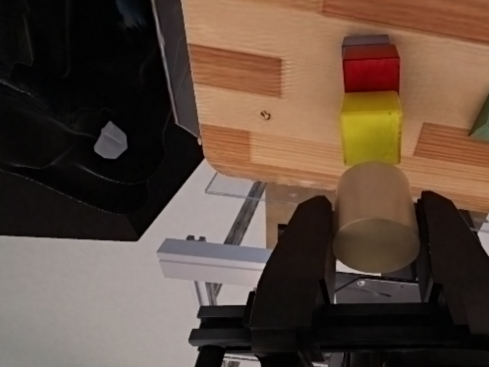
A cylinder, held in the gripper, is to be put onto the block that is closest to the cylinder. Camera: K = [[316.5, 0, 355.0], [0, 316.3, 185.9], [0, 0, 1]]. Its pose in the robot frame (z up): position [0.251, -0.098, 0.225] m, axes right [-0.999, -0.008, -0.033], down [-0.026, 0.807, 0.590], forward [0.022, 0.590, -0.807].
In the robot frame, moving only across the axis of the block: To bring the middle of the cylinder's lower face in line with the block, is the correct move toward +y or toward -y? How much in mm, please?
-y, 2.5 mm

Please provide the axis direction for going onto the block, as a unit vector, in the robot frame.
[0.00, 0.00, -1.00]

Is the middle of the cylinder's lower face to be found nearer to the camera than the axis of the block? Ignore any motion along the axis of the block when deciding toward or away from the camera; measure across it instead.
no

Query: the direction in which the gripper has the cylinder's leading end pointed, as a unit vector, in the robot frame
[0.02, -0.08, -1.00]

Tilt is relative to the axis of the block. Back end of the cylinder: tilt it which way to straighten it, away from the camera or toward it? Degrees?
Toward the camera, 4°

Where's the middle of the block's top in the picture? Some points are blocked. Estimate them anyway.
(371, 141)

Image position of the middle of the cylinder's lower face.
(372, 190)

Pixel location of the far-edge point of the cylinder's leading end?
(373, 215)

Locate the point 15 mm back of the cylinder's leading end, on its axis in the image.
(374, 217)

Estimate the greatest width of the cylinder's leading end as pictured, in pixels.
74 px

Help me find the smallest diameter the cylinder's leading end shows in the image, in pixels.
56 px

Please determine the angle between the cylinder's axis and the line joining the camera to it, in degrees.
41°

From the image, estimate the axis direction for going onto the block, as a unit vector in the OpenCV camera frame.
[0.03, -0.59, 0.81]

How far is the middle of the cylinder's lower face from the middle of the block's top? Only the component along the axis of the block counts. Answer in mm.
36.1 mm

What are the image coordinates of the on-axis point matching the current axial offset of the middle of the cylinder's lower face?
(371, 185)

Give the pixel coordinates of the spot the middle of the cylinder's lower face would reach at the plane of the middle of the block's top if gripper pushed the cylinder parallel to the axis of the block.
(372, 145)

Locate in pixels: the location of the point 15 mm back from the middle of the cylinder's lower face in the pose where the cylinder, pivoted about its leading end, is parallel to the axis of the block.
(373, 215)

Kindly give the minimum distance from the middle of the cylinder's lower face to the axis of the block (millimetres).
2.6 mm
